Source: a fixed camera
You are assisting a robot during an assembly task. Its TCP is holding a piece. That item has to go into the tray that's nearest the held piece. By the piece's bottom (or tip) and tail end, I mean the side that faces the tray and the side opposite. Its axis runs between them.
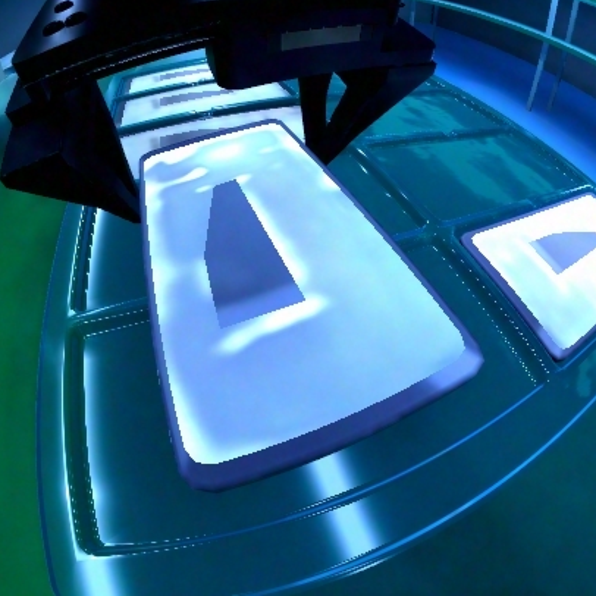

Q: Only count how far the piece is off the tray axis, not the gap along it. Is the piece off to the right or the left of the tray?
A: It's off to the left.

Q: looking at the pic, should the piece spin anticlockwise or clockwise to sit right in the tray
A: clockwise

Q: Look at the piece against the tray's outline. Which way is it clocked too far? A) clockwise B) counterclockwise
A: B

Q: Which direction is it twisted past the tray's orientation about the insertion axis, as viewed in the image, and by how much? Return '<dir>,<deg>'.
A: counterclockwise,2

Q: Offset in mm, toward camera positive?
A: -2 mm

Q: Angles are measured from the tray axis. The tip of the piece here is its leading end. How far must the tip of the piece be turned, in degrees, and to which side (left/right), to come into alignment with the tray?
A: 5 degrees, left

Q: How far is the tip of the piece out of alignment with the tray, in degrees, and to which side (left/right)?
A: 5 degrees, right
